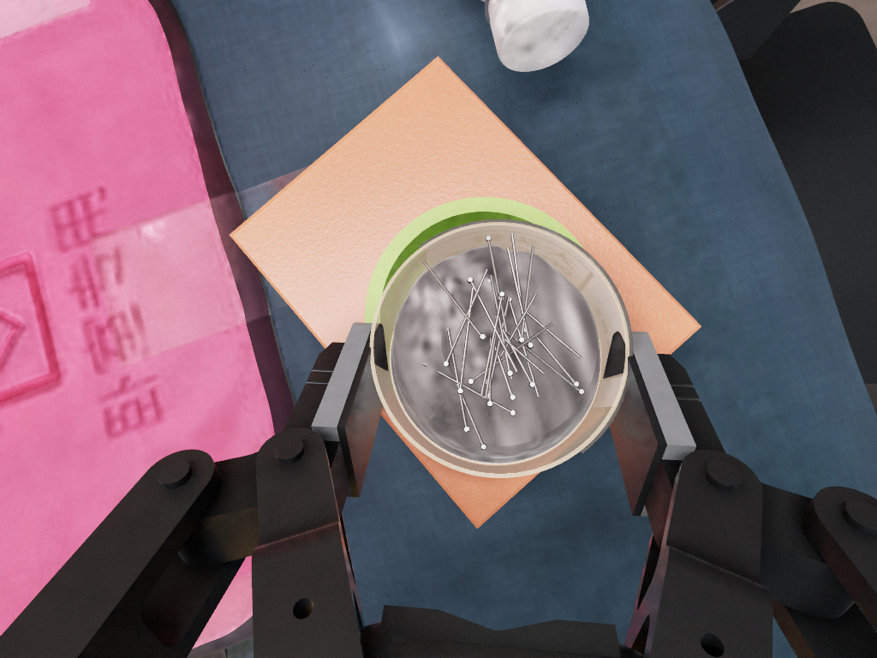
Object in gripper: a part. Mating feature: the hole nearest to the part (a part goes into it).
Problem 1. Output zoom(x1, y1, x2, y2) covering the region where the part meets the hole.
zoom(190, 110, 710, 630)
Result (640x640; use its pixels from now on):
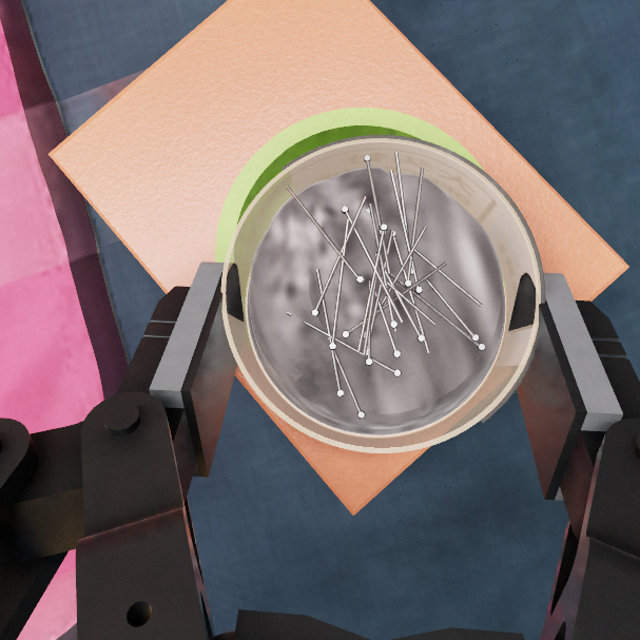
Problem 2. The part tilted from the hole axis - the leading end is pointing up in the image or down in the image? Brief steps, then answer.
Leading end at (373, 303)
30 mm back along its center line: (378, 283)
If it were straight, that would be at (383, 294)
The difference has a component of 10.3 px up in the image
At about 5.74 px/mm, that's 10.3 / 5.74 = 1.8 mm
Its upper end leans asin(1.8 / 30) = 3° that way, so its leading end points down in the image
=> down
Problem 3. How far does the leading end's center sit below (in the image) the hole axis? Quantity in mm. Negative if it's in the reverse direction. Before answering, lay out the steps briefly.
Leading end at (373, 303), hole at (360, 248)
Gap along the axis ≈ 8.6 mm
Pushed straight in, it lands at (371, 305)
Its miss has a component of 57.0 px down in the image
Scale that way ≈ 4.17 px/mm
Offset = 57.0 / 4.17 = 13.7 mm
=> +13.7
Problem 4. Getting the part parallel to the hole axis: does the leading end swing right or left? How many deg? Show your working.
Leading end at (373, 303)
30 mm back along its center line: (378, 283)
If it were straight, that would be at (383, 294)
The difference has a component of 5.0 px left
At about 5.79 px/mm, that's 5.0 / 5.79 = 0.9 mm
Its upper end leans asin(0.9 / 30) = 2° that way, so its leading end points right
=> left, 2 degrees
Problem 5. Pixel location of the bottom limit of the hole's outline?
(362, 378)
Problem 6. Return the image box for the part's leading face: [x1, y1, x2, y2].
[246, 179, 507, 437]
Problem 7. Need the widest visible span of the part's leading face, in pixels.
263 px
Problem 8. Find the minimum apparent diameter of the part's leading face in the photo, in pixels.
258 px
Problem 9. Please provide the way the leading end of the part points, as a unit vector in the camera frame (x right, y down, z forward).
[0.08, 0.17, 0.98]
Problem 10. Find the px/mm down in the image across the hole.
4.1
